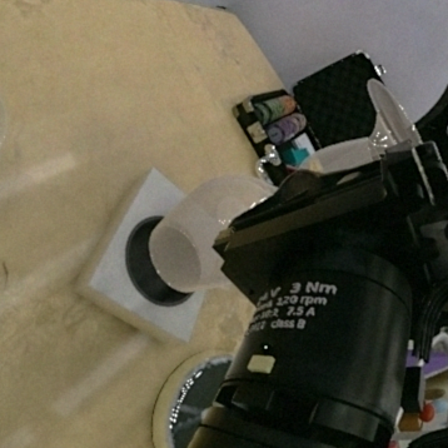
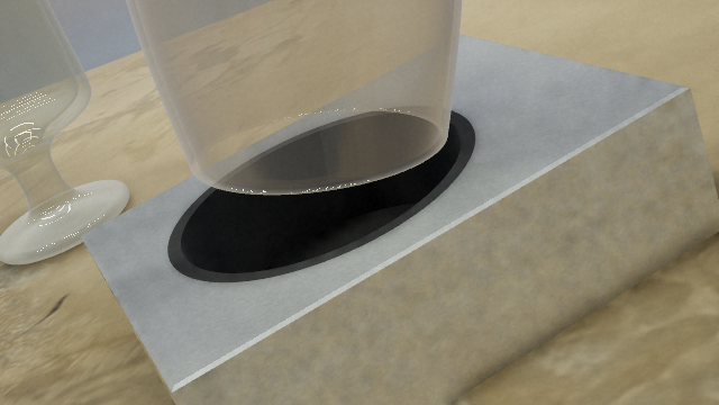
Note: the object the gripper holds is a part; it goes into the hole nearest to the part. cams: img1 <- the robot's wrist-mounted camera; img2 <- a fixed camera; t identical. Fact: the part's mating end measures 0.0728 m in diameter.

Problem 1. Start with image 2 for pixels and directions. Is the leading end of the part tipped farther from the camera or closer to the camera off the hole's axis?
Closer

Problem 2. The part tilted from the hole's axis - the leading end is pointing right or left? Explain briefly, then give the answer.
Leading end at [319, 148]
30 mm back along its center line: [302, 25]
If it were straight, that would be at [271, 35]
The difference has a component of 32.8 px right
At about 4.36 px/mm, that's 32.8 / 4.36 = 7.5 mm
Its rear end leans asin(7.5 / 30) = 14° that way, so its leading end points left
Answer: Left

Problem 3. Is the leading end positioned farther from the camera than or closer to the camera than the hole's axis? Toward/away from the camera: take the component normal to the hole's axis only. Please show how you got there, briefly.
Image 2: leading end at [319, 148], hole at [318, 185]
Image 1: leading end at [177, 257], hole at [166, 260]
Let g be the gap along the axis, d the offset away from image 2's camera, and s the offset to the right in image 2
s ≈ 3.8 mm
In image 2 it looks 8.0 mm out along the axis: 0.92 g + 0.38 d = 8.0
In image 1 it looks 0.7 mm across the axis (down is positive): -0.88 d - 0.48 s = 0.7
Solving: g = 9.9 mm, d = -2.9 mm
Answer: Closer
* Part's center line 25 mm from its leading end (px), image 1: [198, 245]
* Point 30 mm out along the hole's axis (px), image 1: [188, 253]
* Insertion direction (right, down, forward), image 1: [-0.64, 0.26, 0.73]
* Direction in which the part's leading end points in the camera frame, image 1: [-0.71, 0.43, 0.56]
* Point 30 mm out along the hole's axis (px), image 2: [271, 77]
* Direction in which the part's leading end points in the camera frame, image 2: [0.12, 0.93, 0.35]
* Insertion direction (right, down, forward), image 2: [0.35, 0.84, 0.41]
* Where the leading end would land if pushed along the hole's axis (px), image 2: [334, 183]
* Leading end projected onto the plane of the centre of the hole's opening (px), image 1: [170, 259]
